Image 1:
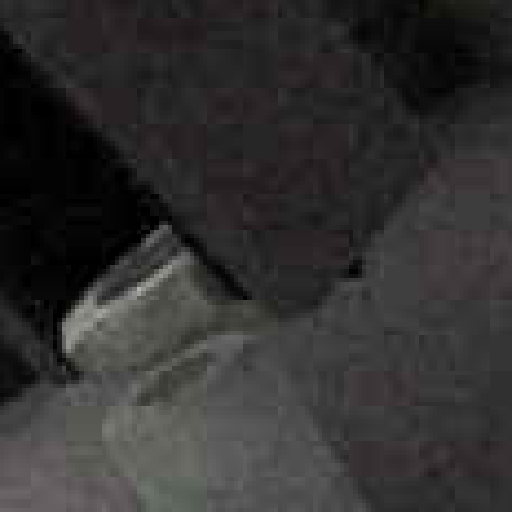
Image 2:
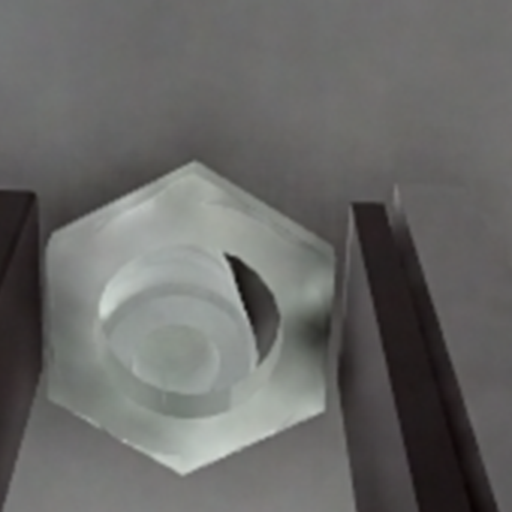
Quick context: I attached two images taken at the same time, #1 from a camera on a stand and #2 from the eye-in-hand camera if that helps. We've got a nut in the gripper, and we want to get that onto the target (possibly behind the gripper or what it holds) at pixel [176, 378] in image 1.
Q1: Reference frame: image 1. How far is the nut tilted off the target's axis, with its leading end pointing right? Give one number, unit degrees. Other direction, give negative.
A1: 7

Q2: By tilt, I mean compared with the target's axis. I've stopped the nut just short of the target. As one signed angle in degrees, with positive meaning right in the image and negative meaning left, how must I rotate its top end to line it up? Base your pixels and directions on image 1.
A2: 7°

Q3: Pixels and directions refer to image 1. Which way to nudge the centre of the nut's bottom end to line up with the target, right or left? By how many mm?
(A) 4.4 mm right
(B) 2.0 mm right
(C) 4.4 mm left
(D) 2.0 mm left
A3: C

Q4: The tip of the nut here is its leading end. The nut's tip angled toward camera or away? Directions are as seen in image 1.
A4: toward

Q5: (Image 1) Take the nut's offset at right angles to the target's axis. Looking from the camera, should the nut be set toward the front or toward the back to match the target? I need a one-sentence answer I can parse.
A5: It should be set toward the front.

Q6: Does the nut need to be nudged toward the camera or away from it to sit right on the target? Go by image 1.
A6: Toward it

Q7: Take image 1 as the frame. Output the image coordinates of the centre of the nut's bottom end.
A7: (207, 289)

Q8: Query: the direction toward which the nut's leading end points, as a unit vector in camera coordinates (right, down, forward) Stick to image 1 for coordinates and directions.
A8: [0.60, 0.76, 0.26]

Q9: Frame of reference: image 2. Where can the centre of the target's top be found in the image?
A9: (176, 366)

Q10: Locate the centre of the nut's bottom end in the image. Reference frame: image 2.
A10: (190, 311)

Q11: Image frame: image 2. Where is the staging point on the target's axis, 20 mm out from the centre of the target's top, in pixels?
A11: (198, 496)

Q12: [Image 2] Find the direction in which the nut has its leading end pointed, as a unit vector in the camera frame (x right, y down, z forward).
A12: [0.02, -0.35, 0.93]

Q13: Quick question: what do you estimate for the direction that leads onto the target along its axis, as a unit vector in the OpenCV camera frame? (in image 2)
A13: [-0.09, -0.28, 0.96]

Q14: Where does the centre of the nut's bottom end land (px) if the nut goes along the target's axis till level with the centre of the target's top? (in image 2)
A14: (187, 297)

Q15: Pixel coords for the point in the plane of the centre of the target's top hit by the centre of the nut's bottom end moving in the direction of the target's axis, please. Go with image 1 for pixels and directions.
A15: (234, 332)

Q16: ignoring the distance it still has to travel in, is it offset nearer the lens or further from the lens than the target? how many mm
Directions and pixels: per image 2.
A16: nearer the lens, 4.5 mm

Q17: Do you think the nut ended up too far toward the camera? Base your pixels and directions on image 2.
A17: Yes
